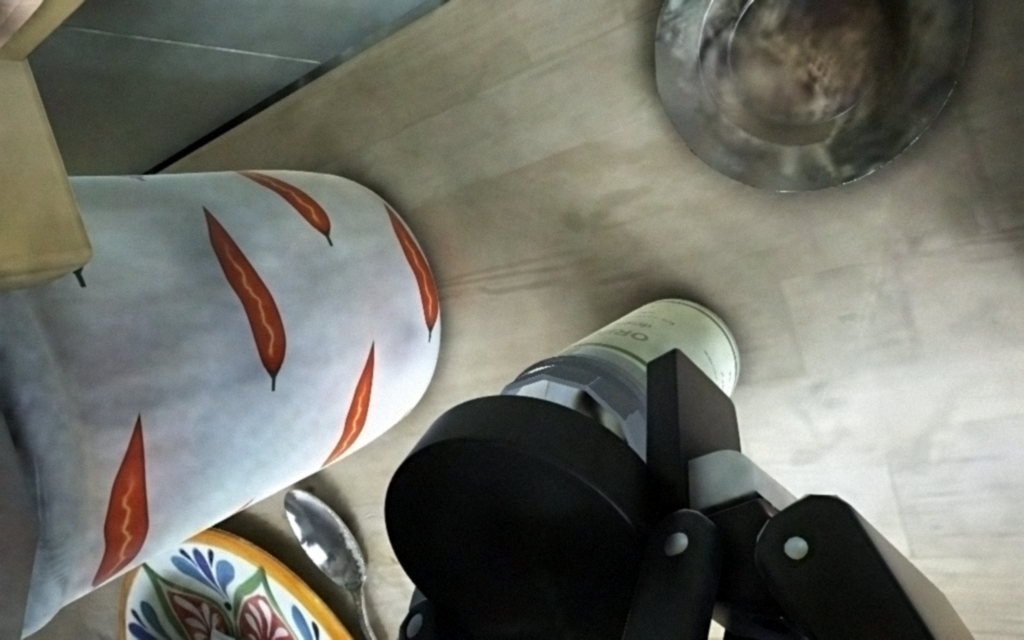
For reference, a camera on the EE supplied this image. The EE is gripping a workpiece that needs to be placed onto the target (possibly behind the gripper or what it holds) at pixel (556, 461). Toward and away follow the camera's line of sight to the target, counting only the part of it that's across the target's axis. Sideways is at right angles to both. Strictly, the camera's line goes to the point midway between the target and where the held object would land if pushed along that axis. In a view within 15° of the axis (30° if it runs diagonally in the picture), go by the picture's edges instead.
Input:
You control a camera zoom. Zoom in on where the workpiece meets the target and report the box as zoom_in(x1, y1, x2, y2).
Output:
zoom_in(360, 120, 880, 640)
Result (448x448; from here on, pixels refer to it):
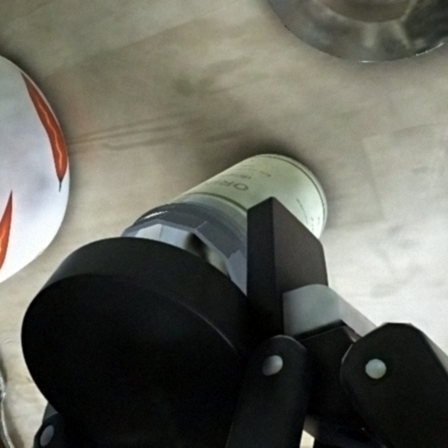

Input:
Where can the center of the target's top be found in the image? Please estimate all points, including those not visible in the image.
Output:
(169, 293)

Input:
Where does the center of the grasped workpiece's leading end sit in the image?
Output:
(152, 333)

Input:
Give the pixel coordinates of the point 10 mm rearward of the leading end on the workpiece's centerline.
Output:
(136, 366)

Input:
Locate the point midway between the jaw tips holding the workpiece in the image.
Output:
(201, 258)

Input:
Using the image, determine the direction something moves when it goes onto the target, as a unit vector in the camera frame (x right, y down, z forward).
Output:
[0.50, -0.21, 0.84]

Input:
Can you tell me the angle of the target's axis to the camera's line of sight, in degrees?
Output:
36°

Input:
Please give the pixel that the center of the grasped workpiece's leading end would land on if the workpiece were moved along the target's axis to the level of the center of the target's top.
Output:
(215, 274)

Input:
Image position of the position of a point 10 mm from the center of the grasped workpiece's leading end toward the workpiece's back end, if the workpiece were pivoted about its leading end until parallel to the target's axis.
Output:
(129, 354)

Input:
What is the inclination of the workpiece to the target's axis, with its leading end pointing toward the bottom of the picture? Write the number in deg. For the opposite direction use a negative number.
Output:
-15

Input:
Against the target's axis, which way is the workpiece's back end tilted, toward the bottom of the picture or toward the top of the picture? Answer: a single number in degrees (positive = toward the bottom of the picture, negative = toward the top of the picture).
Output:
15

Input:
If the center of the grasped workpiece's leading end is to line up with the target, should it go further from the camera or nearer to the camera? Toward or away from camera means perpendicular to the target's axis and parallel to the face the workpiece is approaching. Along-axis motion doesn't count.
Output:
further
